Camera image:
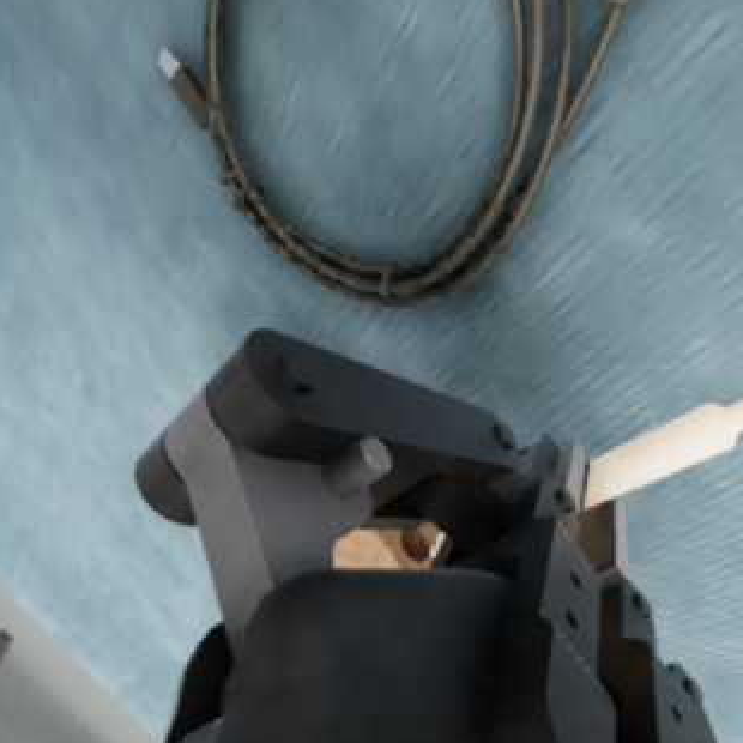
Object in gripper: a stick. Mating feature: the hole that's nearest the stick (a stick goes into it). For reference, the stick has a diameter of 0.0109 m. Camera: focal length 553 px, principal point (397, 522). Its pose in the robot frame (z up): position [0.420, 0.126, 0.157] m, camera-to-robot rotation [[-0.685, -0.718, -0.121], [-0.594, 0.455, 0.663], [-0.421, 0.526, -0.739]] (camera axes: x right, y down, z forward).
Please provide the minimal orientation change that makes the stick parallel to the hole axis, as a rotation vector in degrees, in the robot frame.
[4, 0, 1]
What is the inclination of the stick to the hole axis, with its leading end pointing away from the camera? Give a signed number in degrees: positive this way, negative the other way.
3
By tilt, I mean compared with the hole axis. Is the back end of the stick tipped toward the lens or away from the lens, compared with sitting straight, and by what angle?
Toward the lens, 3°
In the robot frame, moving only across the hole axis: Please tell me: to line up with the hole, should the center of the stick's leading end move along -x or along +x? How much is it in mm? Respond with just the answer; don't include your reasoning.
+x, 6.5 mm
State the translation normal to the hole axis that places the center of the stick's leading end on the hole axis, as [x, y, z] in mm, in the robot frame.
[6.5, -0.5, 1.0]
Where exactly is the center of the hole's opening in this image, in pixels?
(415, 544)
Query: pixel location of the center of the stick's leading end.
(434, 554)
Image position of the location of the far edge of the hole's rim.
(425, 539)
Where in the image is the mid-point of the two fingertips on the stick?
(562, 501)
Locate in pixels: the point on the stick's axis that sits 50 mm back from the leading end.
(561, 497)
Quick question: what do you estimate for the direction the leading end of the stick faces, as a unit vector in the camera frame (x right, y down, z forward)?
[-0.63, 0.35, 0.69]
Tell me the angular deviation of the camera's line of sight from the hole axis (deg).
50°
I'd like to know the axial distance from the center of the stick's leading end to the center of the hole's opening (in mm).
2.7 mm
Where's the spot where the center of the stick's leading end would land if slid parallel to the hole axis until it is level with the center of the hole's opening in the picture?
(428, 557)
